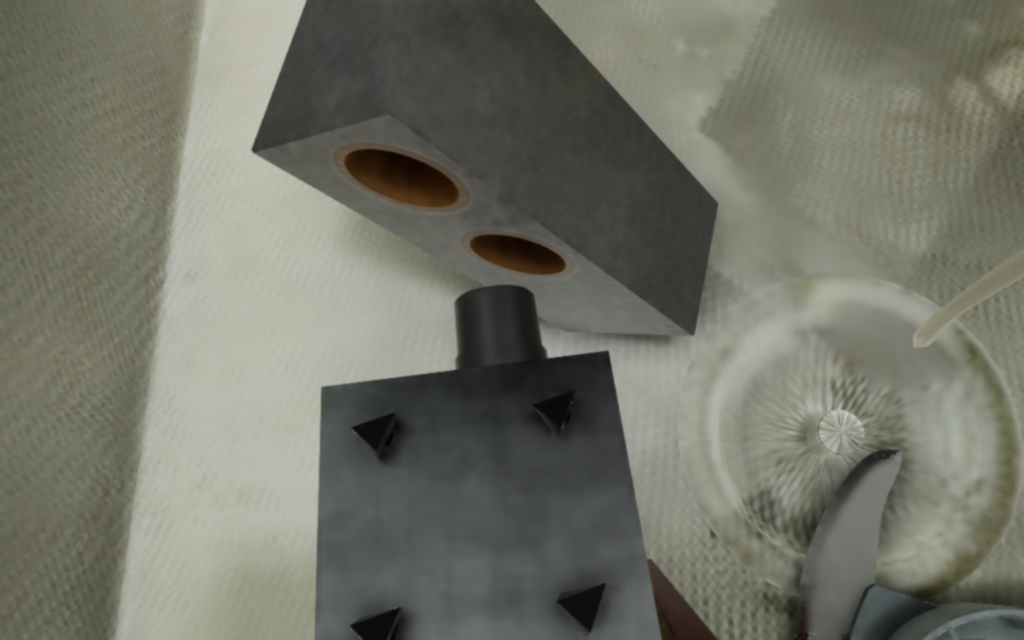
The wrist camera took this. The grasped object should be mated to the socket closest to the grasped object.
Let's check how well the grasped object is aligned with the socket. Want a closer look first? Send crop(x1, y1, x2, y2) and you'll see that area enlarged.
crop(390, 220, 600, 430)
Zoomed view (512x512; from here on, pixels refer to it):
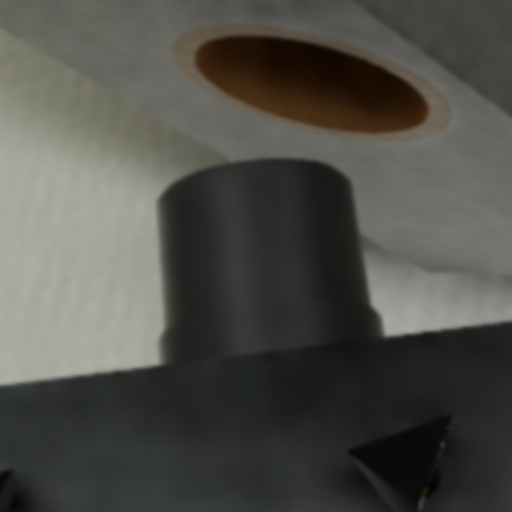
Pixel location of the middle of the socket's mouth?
[311, 87]
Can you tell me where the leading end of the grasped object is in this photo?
[252, 187]
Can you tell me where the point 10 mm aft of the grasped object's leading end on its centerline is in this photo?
[265, 298]
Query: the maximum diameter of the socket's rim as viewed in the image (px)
241 px
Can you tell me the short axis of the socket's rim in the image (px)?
80 px
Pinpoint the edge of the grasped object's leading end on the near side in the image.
[257, 156]
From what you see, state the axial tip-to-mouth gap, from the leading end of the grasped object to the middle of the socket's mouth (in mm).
11.7 mm
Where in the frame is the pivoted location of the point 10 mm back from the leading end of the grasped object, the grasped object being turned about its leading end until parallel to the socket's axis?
[224, 295]
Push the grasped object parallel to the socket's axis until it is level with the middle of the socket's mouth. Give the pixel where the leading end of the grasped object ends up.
[283, 64]
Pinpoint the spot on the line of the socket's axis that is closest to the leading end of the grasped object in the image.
[280, 207]
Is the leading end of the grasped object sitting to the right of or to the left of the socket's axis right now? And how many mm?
left, 2.9 mm
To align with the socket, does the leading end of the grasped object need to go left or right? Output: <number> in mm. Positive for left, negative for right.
-2.9
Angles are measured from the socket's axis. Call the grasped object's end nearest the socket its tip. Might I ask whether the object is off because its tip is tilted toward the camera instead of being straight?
No
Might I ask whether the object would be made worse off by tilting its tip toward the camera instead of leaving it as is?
No
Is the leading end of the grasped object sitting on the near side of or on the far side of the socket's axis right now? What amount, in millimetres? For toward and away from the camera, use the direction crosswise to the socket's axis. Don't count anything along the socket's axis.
near side, 4.0 mm
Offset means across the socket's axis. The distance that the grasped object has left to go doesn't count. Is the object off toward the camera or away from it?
toward
